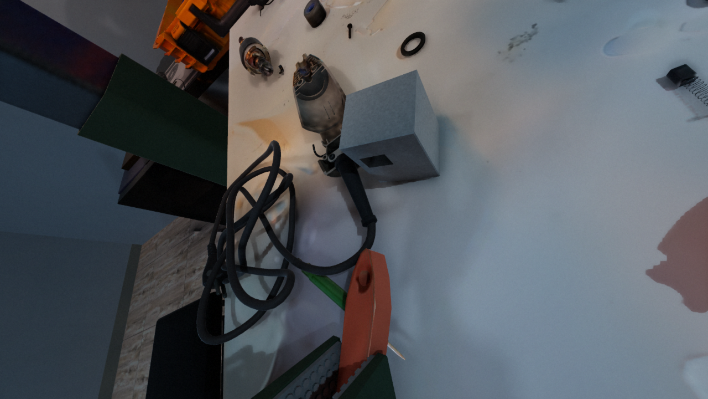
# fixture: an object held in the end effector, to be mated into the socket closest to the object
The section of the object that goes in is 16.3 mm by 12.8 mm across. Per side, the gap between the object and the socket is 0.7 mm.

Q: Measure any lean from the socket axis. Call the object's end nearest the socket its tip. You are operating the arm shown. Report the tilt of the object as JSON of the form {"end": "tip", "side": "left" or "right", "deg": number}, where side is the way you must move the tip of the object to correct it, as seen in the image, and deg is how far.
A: {"end": "tip", "side": "left", "deg": 4}
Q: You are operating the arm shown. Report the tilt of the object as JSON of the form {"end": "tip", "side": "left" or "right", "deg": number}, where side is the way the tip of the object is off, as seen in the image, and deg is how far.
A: {"end": "tip", "side": "right", "deg": 4}
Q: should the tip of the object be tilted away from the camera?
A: no
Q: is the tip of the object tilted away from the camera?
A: yes
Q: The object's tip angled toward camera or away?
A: away
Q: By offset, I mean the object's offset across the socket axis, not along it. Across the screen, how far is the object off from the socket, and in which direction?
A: 3 mm to the right
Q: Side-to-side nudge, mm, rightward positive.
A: -3 mm
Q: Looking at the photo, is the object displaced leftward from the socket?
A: No
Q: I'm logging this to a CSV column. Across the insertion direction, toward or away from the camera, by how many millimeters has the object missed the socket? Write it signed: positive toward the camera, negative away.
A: 2
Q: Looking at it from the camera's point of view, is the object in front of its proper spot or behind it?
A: front
